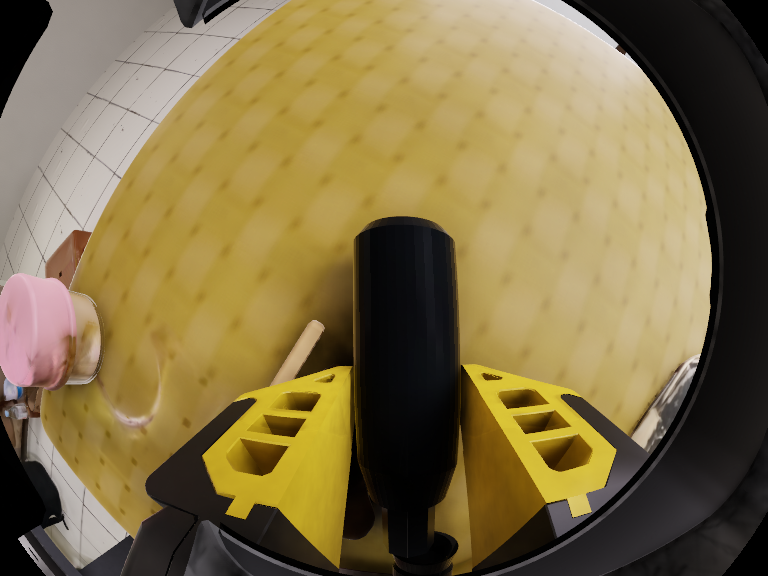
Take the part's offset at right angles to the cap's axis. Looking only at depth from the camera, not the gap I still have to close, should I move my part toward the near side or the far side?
Toward the far side.

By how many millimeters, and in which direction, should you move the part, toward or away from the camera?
3 mm away from the camera

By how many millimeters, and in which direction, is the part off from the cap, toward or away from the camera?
3 mm toward the camera

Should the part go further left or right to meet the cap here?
right
